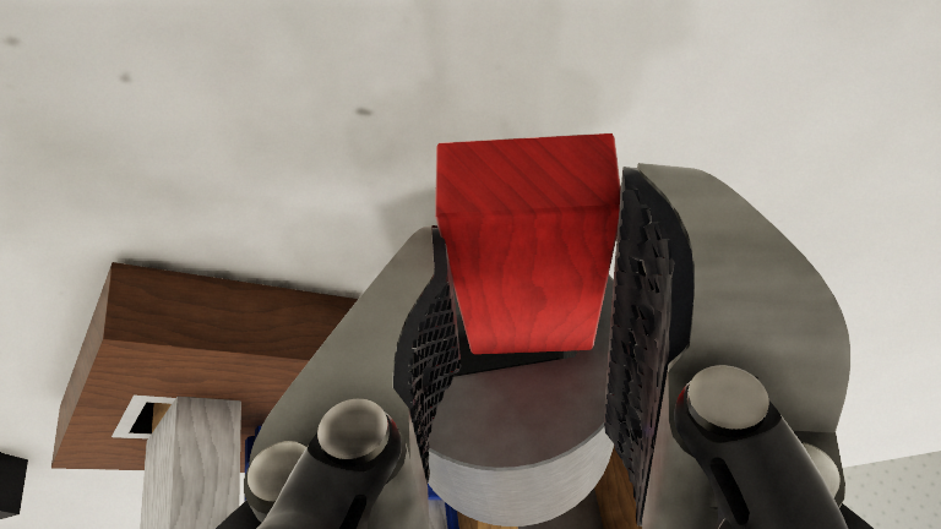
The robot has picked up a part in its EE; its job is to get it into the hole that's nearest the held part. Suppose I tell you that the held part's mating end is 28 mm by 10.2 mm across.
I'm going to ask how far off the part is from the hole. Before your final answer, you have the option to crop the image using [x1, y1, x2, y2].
[320, 110, 720, 510]
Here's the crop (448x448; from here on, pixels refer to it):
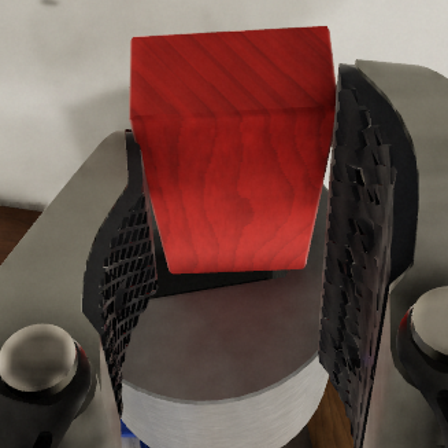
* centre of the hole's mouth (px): x=203, y=255
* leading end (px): x=236, y=261
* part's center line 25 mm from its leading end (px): x=235, y=208
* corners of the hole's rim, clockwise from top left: x=120, y=234, x=274, y=209, x=289, y=276, x=128, y=302
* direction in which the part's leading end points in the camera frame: [0.08, 0.47, 0.88]

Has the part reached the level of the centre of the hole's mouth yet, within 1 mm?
yes
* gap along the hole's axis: 0.6 mm
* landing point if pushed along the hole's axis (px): x=236, y=262
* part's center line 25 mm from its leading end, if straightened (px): x=234, y=204

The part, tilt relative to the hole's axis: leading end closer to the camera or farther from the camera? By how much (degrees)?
2 deg farther

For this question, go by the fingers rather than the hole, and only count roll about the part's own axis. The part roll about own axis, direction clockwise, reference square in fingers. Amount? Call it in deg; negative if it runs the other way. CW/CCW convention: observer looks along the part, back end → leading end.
-2

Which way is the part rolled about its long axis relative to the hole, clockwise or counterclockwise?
clockwise

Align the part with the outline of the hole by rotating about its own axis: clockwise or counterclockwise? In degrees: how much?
8 deg counterclockwise

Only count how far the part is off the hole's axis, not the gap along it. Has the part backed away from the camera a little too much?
No
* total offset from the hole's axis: 7.2 mm
